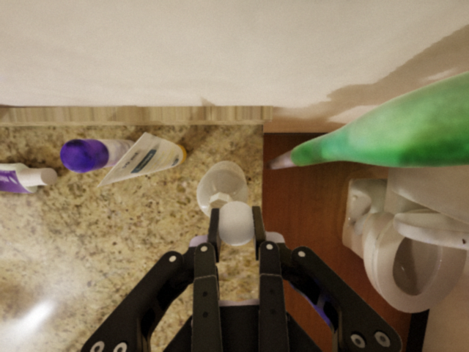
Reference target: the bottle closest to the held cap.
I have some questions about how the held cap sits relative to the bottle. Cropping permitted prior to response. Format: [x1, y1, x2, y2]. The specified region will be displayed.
[200, 180, 300, 280]
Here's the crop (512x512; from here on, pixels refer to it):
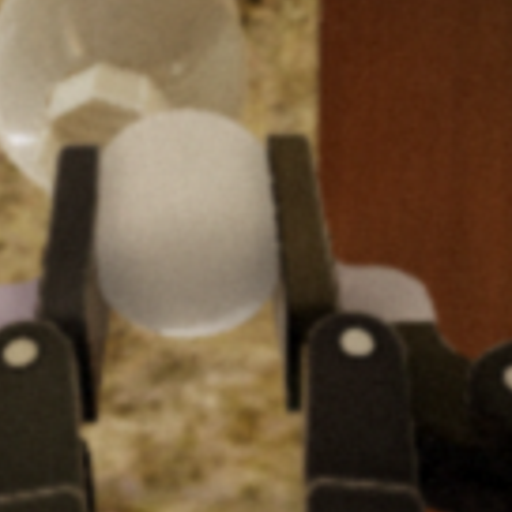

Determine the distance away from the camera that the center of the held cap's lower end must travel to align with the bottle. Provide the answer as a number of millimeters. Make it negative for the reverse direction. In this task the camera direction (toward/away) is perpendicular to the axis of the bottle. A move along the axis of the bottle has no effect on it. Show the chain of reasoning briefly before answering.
Leading end at (185, 182), bottle at (100, 156)
Gap along the axis ≈ 6.4 mm
Pushed straight on, it lands at (184, 168)
Its miss has a component of 5.2 px farther from the camera
Scale that way ≈ 5.69 px/mm
Offset = 5.2 / 5.69 = 0.9 mm
Answer: -0.9

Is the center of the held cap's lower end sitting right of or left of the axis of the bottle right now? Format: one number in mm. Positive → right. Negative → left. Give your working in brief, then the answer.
Leading end at (185, 182), bottle at (100, 156)
Gap along the axis ≈ 6.4 mm
Pushed straight on, it lands at (184, 168)
Its miss has a component of 85.4 px right
Scale that way ≈ 5.99 px/mm
Offset = 85.4 / 5.99 = 14.3 mm
Answer: 14.3

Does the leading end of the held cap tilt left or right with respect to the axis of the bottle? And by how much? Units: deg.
Left, 2°

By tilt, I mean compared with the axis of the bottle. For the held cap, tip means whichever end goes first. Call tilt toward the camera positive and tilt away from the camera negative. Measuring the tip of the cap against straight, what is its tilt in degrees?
+17°

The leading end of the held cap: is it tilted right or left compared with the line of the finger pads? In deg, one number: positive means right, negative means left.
0
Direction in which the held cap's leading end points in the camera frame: [-0.01, -0.45, 0.89]
